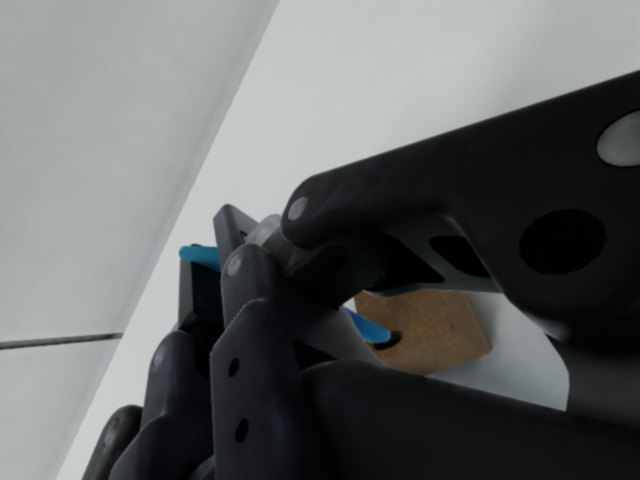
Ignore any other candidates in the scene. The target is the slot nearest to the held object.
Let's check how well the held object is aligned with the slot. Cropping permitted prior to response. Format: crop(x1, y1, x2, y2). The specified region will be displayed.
crop(350, 300, 470, 420)
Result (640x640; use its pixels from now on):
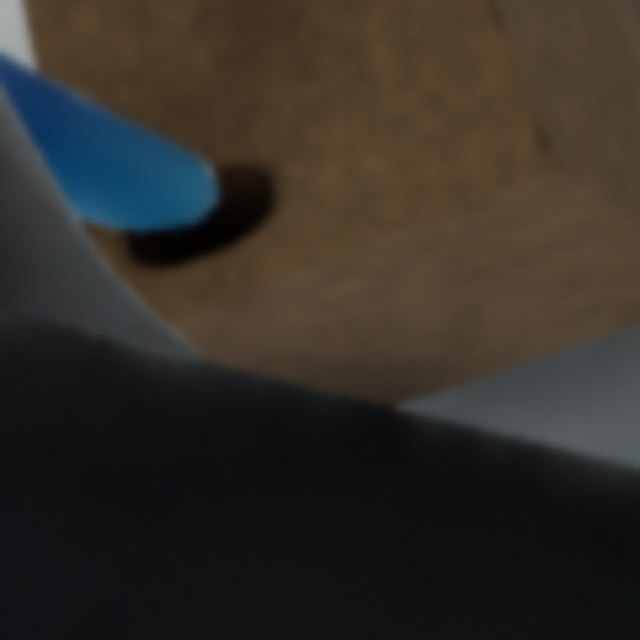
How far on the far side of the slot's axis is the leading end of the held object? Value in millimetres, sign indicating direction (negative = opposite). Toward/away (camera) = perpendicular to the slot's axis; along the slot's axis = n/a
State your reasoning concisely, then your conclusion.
Leading end at [192, 212], slot at [198, 216]
Gap along the axis ≈ 11.1 mm
Pushed straight in, it lands at [255, 243]
Its miss has a component of 62.6 px towards the camera
Scale that way ≈ 9.69 px/mm
Offset = 62.6 / 9.69 = 6.5 mm
Answer: -6.5
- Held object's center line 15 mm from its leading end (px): [95, 164]
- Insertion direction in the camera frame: [0.63, 0.43, 0.65]
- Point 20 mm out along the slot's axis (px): [79, 157]
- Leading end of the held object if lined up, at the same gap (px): [134, 185]
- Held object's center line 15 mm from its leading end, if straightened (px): [96, 165]
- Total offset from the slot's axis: 6.5 mm
